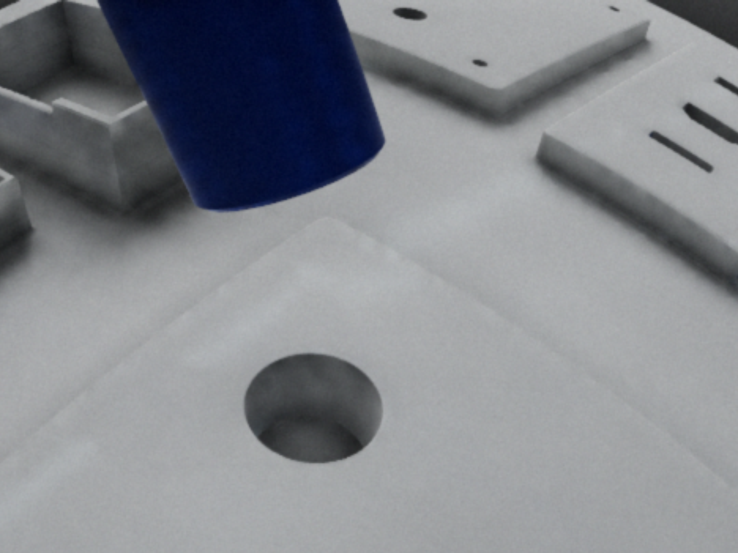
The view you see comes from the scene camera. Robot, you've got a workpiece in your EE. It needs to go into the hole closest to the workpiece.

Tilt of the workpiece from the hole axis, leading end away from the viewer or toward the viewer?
toward

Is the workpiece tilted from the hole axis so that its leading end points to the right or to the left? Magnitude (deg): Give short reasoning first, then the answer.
Leading end at (289, 170)
10 mm back along its center line: (244, 59)
If it were straight, that would be at (292, 63)
The difference has a component of 50.7 px to the left
At about 13.84 px/mm, that's 50.7 / 13.84 = 3.7 mm
Its rear end leans asin(3.7 / 10) = 22° that way, so its leading end points to the right
So: 22° right

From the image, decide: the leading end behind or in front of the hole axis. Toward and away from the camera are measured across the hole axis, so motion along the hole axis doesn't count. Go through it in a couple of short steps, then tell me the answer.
Leading end at (289, 170), hole at (313, 404)
Gap along the axis ≈ 36.9 mm
Pushed straight in, it lands at (281, 430)
Its miss has a component of 27.4 px toward the viewer
Scale that way ≈ 6.61 px/mm
Offset = 27.4 / 6.61 = 4.1 mm
So: in front
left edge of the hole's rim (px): (244, 400)
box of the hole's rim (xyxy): [244, 353, 381, 462]
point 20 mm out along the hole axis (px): (324, 286)
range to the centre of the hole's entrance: 9.0 cm
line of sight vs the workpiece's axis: 75°
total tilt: 27°
